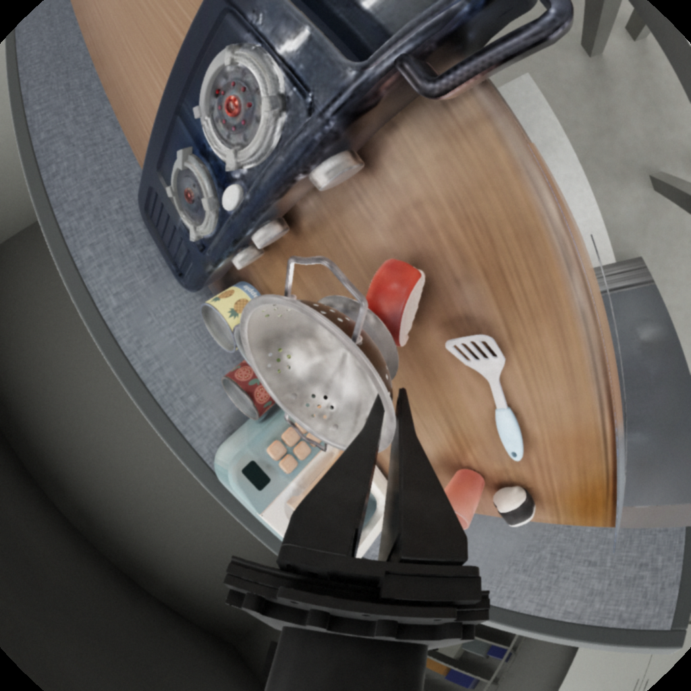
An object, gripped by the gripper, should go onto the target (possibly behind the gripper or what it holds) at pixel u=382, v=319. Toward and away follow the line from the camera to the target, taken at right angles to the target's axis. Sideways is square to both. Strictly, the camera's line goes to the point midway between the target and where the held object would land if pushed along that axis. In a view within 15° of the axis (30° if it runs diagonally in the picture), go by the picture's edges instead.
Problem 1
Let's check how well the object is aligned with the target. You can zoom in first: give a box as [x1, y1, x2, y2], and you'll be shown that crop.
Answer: [280, 270, 430, 420]
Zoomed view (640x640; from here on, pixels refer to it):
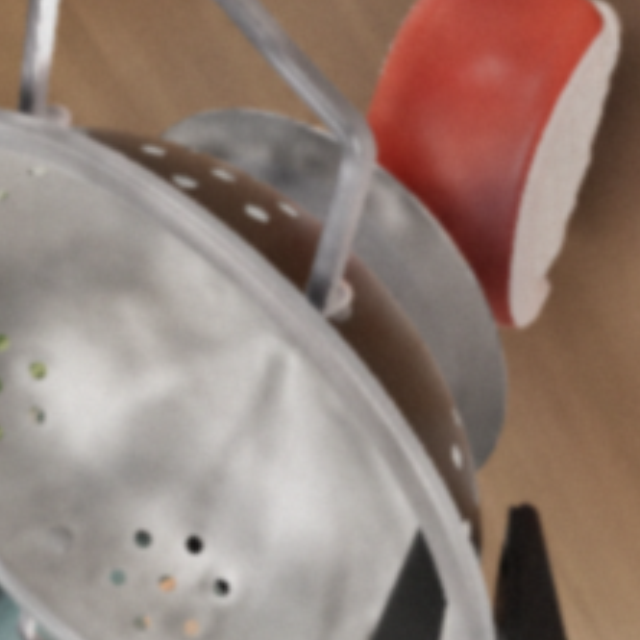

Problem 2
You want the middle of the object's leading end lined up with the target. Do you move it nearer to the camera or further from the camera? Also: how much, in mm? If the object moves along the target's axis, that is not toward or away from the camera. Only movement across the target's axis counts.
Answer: 5 mm nearer

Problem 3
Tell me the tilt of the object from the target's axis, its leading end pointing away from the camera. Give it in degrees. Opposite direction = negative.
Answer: 0
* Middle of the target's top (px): x=439, y=212
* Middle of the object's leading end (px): x=307, y=314
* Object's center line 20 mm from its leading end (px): x=213, y=404
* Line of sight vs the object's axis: 52°
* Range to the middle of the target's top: 19.0 cm
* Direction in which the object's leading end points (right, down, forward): [0.59, -0.55, 0.59]
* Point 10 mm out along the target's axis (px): x=402, y=248
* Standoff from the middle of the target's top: 26 mm
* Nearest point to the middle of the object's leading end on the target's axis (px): x=335, y=312
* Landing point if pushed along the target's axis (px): x=411, y=215
